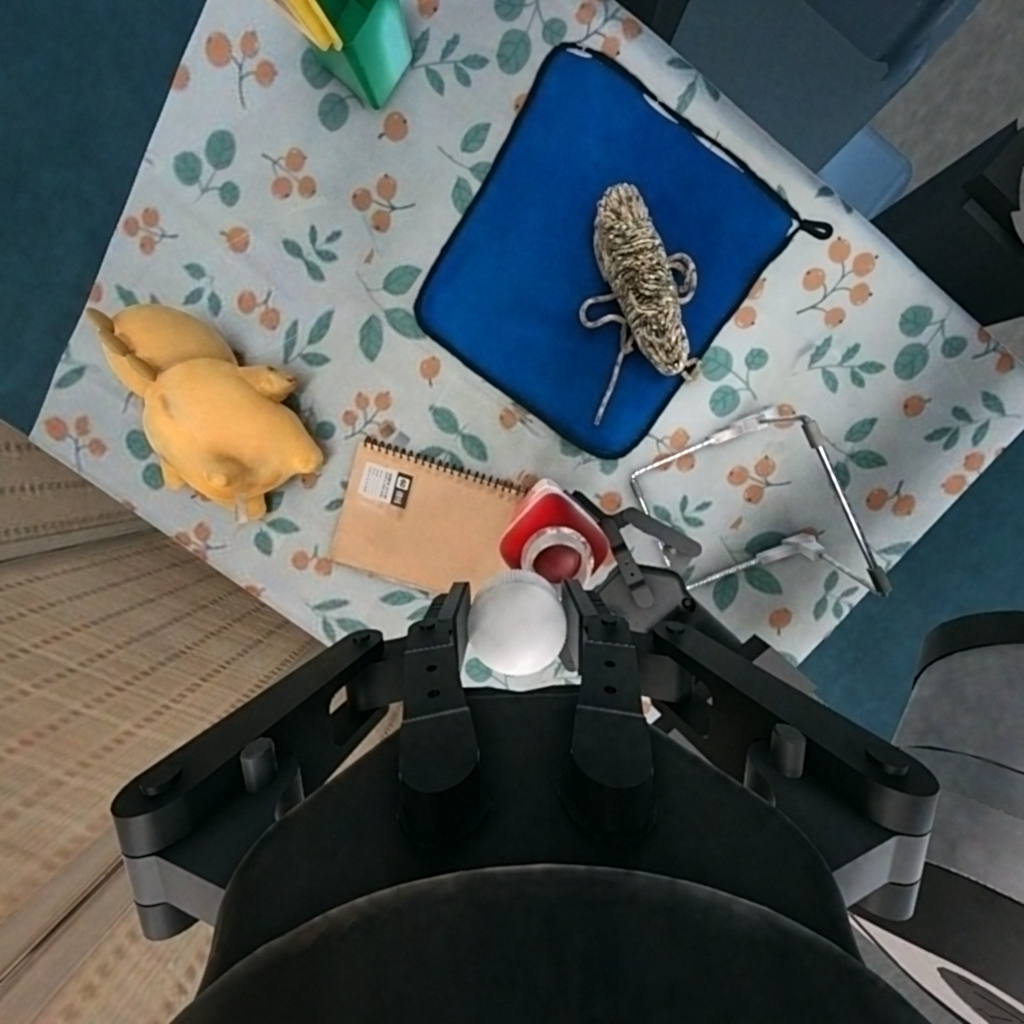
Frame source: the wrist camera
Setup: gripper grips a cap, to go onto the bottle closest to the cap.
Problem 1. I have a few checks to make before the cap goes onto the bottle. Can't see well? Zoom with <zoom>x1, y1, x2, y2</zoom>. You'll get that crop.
<zoom>400, 460, 670, 730</zoom>
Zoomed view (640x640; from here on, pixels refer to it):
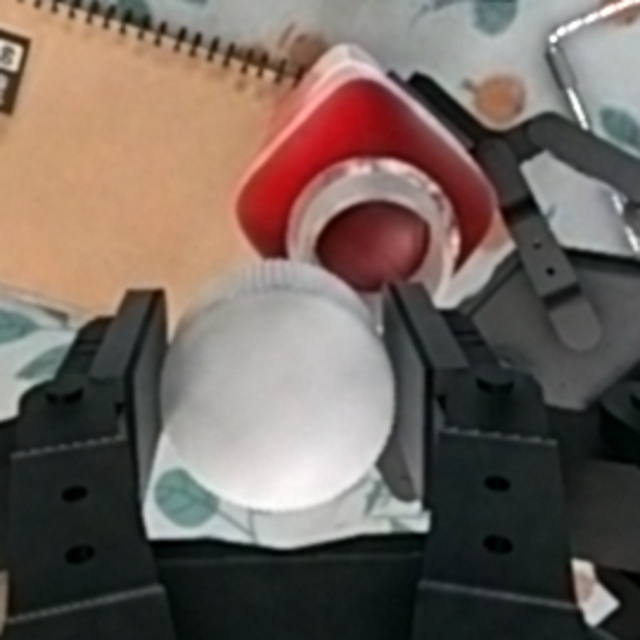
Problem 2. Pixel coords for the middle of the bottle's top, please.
(377, 264)
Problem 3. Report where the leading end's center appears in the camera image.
(276, 364)
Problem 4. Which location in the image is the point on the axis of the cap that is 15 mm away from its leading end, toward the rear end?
(277, 398)
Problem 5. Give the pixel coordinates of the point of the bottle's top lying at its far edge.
(380, 336)
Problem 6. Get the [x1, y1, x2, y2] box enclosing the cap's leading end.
[168, 258, 384, 468]
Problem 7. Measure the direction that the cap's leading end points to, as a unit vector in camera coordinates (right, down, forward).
[0.00, -0.10, 1.00]
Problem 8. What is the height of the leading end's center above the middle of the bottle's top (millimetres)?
29.1 mm
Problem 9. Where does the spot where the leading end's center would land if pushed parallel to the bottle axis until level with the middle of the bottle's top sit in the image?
(281, 306)
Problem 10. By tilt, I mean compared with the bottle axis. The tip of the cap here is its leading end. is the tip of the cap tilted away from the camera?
yes
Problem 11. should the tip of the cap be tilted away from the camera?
no
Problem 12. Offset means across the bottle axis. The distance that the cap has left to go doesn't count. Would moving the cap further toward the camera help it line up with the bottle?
Yes
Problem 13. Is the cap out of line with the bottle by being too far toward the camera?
No
